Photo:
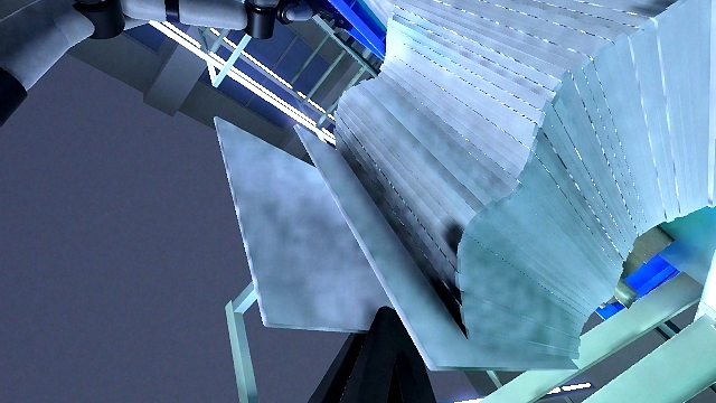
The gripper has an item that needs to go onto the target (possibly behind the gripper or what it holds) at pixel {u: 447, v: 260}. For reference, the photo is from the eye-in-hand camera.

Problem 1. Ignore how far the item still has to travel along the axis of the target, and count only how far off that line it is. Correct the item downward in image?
Yes
